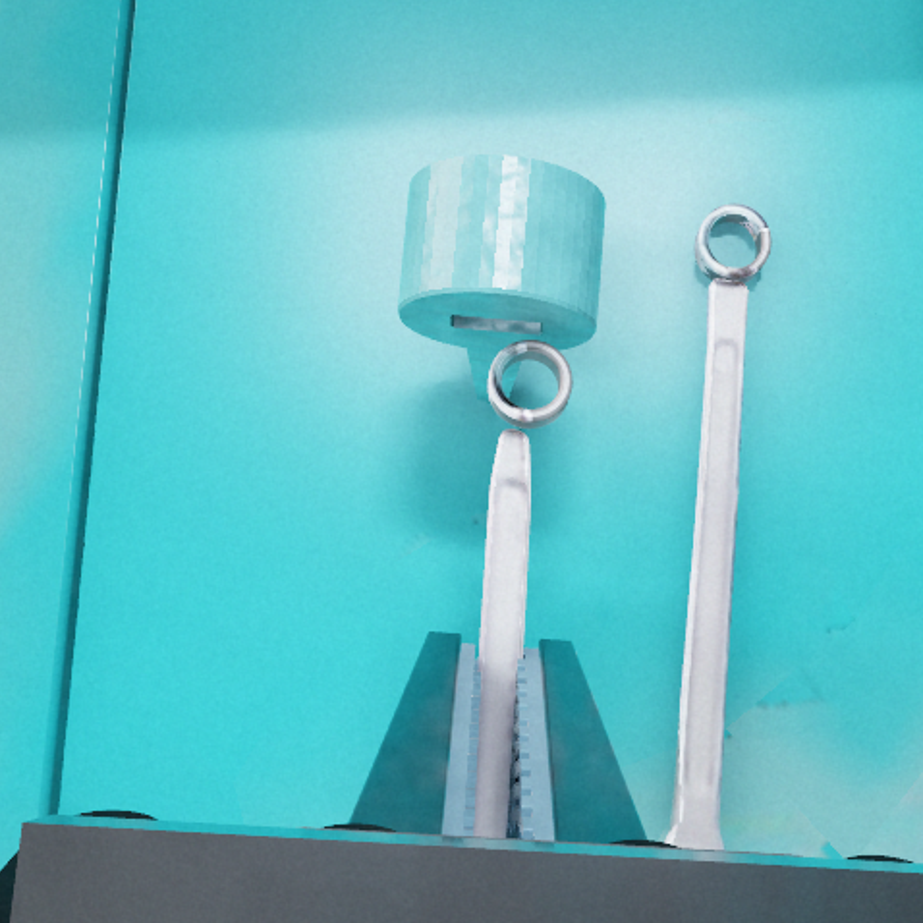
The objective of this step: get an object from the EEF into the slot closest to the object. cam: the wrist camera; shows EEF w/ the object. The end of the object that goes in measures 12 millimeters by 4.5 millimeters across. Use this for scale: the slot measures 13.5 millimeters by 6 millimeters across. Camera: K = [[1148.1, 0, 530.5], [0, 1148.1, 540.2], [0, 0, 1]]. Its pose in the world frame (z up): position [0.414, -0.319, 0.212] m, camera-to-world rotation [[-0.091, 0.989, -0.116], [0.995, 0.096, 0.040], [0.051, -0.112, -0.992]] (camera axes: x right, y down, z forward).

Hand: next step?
Swing the object's rear end 4.6° farther from the camera, pivoting on its leading end. Move the object 5.3 mm left. Then guide it straight in.
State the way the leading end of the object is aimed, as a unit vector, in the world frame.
[-1.00, -0.03, -0.08]
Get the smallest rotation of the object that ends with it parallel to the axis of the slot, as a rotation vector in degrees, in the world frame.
[0, 5, -1]
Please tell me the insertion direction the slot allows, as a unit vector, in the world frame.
[-1.00, -0.01, 0.00]
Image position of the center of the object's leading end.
(532, 344)
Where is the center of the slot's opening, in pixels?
(497, 325)
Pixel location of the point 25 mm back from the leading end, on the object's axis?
(521, 512)
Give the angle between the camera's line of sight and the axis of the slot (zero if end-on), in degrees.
72.9
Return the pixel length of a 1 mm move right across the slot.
6.9
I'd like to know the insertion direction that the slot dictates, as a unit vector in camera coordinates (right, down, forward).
[0.08, -0.99, 0.12]
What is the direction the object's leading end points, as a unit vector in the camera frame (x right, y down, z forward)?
[0.06, -0.98, 0.19]
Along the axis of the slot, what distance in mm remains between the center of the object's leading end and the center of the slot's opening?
2.4 mm
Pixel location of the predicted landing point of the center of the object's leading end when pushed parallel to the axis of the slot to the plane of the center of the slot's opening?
(533, 328)
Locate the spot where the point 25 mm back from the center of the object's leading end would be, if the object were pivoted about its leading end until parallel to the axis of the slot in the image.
(518, 515)
